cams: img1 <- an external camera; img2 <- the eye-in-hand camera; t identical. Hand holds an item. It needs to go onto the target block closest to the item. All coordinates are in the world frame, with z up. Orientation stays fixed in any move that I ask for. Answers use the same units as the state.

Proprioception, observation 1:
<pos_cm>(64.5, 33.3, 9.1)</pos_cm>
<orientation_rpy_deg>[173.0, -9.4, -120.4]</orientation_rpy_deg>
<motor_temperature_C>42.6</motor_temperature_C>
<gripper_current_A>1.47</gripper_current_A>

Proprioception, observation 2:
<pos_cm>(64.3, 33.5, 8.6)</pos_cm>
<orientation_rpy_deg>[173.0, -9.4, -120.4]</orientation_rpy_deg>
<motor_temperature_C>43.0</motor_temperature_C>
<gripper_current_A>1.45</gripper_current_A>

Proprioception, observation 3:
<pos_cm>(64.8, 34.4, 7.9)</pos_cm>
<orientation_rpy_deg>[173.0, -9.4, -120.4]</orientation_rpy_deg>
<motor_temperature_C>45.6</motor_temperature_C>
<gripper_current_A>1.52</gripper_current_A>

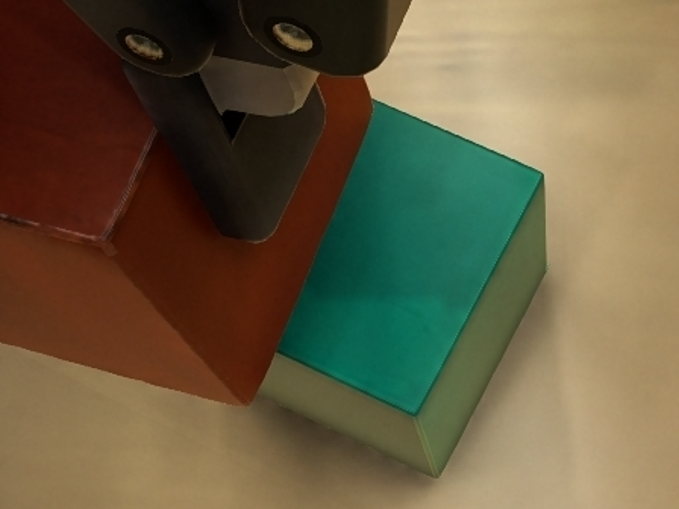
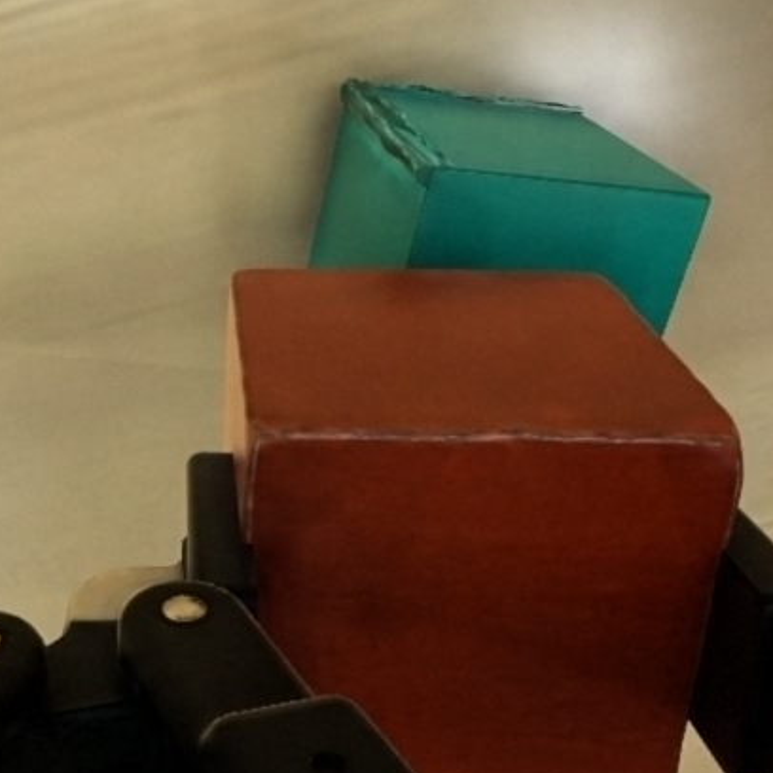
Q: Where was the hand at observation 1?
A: (64.5, 33.3, 9.1)
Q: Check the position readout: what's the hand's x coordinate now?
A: 64.8 cm
